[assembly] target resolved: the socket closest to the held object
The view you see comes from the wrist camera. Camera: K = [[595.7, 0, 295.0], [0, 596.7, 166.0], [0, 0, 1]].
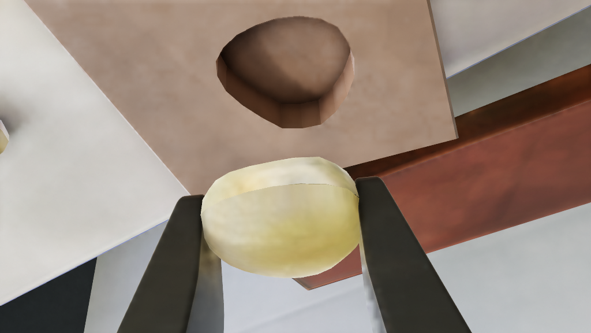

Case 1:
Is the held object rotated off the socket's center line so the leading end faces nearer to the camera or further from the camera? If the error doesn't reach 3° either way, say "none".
nearer
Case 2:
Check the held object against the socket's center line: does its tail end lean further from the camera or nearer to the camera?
further
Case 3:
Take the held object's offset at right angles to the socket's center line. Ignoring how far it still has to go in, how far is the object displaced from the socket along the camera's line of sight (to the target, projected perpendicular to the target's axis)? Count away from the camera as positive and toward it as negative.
-4 mm
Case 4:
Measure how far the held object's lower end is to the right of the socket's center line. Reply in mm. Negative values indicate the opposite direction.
-2
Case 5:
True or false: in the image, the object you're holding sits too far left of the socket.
True
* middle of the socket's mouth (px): (291, 78)
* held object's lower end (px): (288, 191)
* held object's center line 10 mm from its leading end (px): (293, 251)
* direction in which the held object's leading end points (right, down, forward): [-0.08, -0.89, 0.46]
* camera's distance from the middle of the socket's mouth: 11.9 cm
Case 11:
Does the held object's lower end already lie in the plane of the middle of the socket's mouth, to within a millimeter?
no
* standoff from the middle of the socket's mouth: 31 mm
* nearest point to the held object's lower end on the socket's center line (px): (300, 206)
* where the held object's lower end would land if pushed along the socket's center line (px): (281, 62)
